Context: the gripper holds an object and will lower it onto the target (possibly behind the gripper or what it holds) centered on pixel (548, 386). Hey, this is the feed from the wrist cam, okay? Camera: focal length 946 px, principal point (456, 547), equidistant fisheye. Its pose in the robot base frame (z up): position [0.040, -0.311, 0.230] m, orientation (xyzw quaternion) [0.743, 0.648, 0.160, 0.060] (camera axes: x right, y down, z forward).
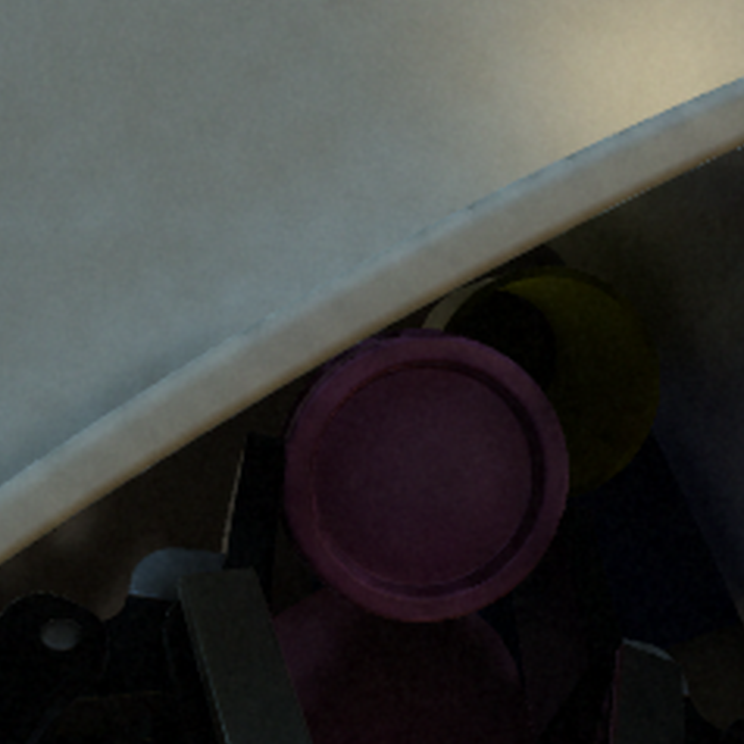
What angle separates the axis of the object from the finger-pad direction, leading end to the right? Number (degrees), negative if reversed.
-1
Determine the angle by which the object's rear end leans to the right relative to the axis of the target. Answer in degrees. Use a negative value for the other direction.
5
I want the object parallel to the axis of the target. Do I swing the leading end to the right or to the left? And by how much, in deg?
Right, 5°
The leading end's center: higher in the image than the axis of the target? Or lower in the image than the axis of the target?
Lower
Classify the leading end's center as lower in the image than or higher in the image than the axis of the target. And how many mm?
Lower, 12.5 mm
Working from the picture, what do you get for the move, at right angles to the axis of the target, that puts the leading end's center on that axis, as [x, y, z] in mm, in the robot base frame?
[-9.5, 27.4, 0.0]
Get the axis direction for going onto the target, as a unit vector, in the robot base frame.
[0.00, 0.00, -1.00]
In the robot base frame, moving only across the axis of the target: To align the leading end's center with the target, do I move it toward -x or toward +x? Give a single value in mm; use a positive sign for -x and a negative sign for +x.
9.5
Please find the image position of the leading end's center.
(419, 473)
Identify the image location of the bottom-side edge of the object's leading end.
(423, 614)
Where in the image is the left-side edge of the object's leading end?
(272, 481)
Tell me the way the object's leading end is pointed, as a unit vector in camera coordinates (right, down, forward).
[-0.24, -0.21, 0.95]
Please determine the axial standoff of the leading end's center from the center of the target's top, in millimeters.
14.9 mm
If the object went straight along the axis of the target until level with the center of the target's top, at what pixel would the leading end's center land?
(409, 455)
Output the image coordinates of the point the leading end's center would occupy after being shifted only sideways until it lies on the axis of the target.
(570, 397)
